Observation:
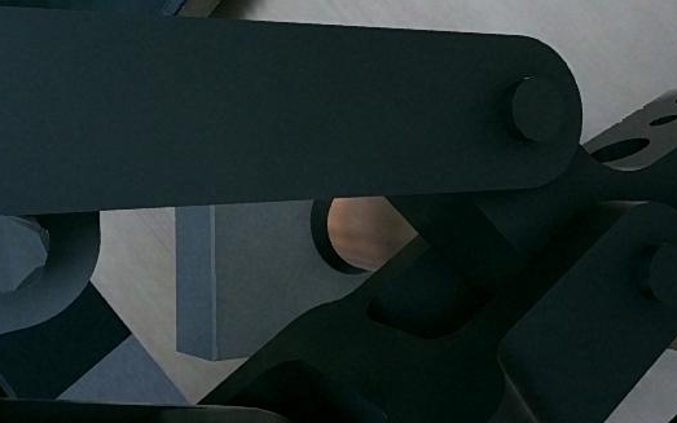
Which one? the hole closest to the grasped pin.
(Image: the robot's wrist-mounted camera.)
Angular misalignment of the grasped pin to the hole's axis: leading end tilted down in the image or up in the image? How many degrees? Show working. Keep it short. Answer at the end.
Leading end at (365, 222)
20 mm back along its center line: (400, 226)
If it were straight, that would be at (411, 218)
The difference has a component of 7.3 px down in the image
At about 3.69 px/mm, that's 7.3 / 3.69 = 2.0 mm
Its back end leans asin(2.0 / 20) = 6° that way, so its leading end points up in the image
So: up, 6°
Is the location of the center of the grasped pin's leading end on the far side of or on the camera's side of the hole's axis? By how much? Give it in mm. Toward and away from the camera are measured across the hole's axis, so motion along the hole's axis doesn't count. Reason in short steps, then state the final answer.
Leading end at (365, 222), hole at (351, 223)
Gap along the axis ≈ 4.7 mm
Pushed straight in, it lands at (356, 223)
Its miss has a component of 4.3 px away from the camera
Scale that way ≈ 2.59 px/mm
Offset = 4.3 / 2.59 = 1.7 mm
So: far side, 1.7 mm
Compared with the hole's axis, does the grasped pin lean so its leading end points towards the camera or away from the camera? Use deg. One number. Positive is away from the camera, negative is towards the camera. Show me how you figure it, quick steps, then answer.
Leading end at (365, 222)
20 mm back along its center line: (400, 226)
If it were straight, that would be at (411, 218)
The difference has a component of 11.4 px towards the camera
At about 2.75 px/mm, that's 11.4 / 2.75 = 4.1 mm
Its back end leans asin(4.1 / 20) = 12° that way, so its leading end points away from the camera
So: 12
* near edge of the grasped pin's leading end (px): (326, 225)
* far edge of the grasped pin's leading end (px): (404, 219)
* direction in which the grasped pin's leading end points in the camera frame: [-0.33, 0.03, 0.94]
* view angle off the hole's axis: 38°
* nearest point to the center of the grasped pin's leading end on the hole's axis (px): (361, 222)
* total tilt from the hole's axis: 13°
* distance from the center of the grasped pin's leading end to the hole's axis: 1.7 mm
